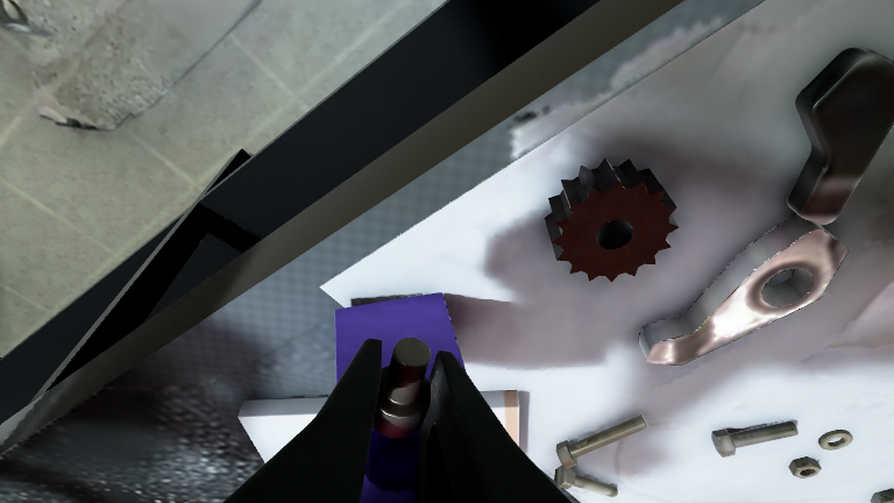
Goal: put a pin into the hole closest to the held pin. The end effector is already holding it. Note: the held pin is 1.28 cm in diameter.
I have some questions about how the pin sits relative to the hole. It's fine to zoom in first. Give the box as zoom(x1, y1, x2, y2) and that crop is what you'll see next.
zoom(260, 273, 490, 503)
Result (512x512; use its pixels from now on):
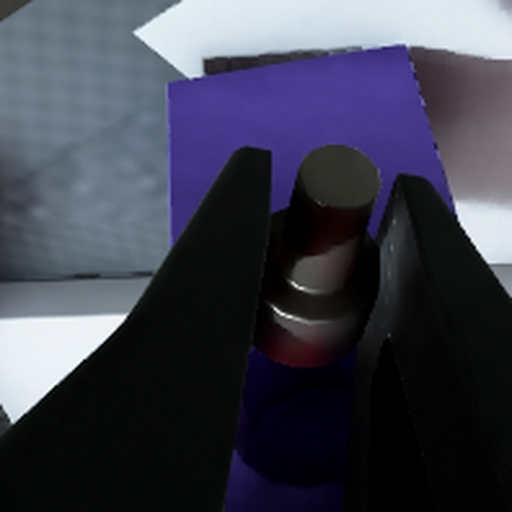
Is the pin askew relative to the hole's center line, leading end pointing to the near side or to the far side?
far side
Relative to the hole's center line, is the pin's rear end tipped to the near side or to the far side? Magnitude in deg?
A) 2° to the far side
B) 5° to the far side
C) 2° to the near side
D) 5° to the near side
D
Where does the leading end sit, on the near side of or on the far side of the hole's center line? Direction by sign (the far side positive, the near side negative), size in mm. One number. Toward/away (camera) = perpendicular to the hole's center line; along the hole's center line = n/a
+1.8
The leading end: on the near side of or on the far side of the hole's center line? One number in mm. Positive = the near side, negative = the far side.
-1.8
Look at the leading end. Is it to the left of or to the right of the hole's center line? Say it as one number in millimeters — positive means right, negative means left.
+0.4
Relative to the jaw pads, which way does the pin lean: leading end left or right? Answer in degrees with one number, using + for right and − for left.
+1
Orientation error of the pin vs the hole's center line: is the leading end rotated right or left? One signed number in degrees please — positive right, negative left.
-15
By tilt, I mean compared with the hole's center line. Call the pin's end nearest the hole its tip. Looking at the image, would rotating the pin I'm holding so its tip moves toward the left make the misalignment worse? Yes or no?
Yes
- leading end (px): x=301, y=307
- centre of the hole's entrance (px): x=312, y=399
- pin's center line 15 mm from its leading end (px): x=330, y=209
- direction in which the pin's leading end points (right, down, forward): [-0.23, 0.77, 0.60]
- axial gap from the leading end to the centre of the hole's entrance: 12.7 mm
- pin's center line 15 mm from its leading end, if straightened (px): x=282, y=202
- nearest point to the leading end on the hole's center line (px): x=299, y=323
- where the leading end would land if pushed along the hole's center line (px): x=314, y=383
